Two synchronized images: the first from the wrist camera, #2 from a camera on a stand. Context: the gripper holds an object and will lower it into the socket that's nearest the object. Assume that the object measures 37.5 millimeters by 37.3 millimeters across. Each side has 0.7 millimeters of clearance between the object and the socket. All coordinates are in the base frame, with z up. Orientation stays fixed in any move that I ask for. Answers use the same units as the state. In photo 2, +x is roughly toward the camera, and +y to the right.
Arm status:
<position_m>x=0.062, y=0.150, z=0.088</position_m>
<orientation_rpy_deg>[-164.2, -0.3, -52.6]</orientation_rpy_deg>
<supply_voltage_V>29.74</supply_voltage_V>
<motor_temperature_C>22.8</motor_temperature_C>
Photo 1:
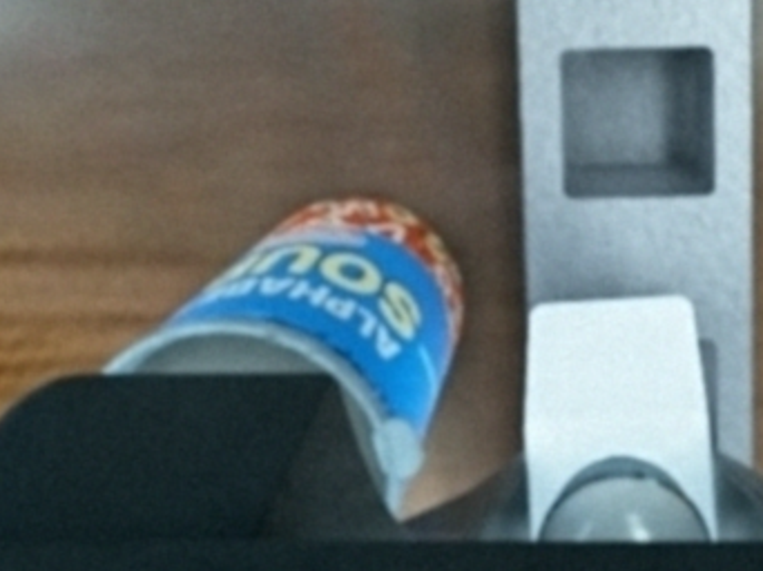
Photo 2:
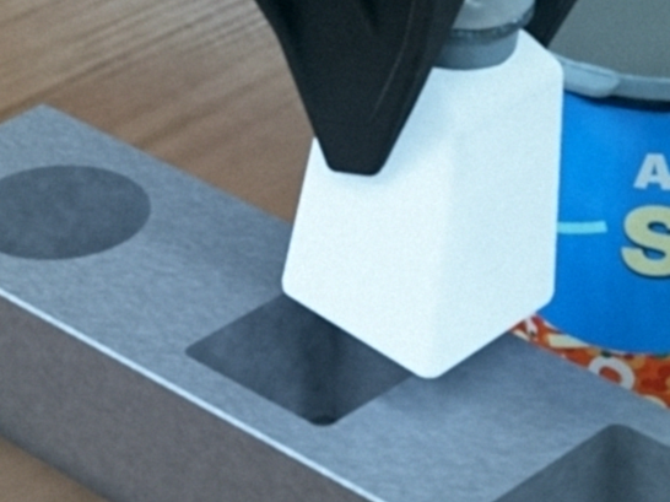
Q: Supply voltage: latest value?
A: 29.74 V

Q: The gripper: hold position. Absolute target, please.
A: x=0.062, y=0.150, z=0.088
